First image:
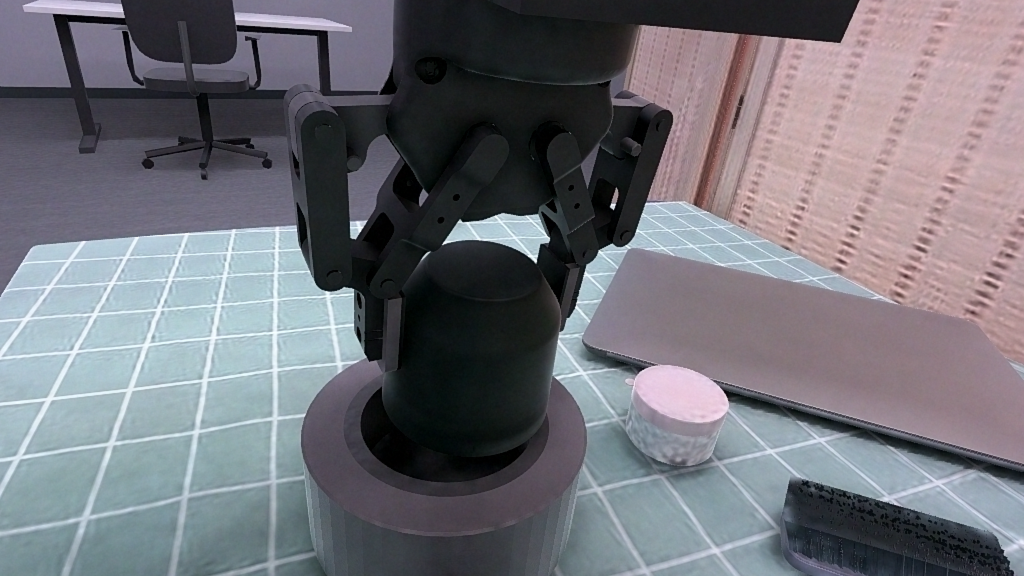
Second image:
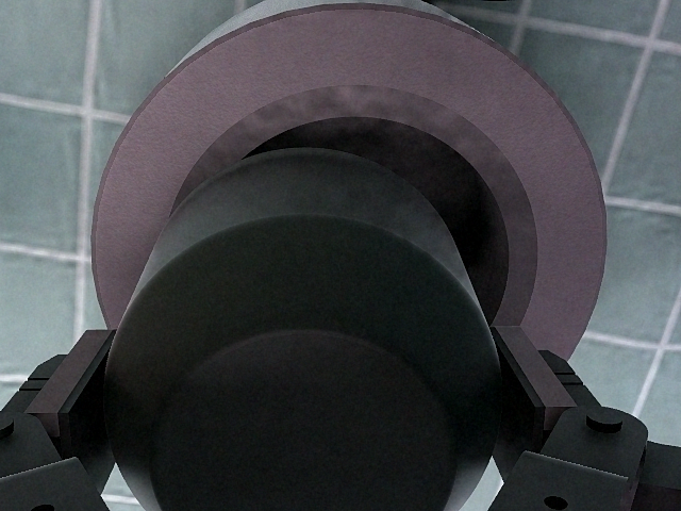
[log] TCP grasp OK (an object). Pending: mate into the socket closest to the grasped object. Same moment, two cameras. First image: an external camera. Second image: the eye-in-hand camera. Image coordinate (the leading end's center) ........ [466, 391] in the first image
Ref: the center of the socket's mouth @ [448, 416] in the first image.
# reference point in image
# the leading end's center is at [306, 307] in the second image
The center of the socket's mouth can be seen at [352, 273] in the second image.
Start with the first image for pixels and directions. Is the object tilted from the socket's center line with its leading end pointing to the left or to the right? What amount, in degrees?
3.0 degrees left
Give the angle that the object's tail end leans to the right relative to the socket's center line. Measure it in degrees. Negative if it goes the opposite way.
3.0
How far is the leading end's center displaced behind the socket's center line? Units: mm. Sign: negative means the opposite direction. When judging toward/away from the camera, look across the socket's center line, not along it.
10
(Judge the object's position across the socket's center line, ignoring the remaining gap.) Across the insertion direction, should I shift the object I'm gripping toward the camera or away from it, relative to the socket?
I should shift it toward the camera.
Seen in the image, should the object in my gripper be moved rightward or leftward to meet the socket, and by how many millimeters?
Leftward, 7 mm
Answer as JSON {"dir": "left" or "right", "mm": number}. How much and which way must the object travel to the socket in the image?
{"dir": "left", "mm": 7}
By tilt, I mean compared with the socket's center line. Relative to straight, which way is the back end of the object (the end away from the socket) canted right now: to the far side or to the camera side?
Camera side
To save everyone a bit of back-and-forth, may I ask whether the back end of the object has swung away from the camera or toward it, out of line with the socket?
Toward
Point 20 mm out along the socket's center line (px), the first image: [450, 380]
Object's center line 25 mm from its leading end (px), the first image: [472, 349]
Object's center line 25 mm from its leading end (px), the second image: [306, 351]
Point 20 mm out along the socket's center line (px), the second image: [356, 311]
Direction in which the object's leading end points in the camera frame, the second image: [-0.04, -0.30, 0.95]
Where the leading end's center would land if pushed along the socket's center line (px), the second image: [306, 294]
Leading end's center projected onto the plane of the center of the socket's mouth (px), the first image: [465, 403]
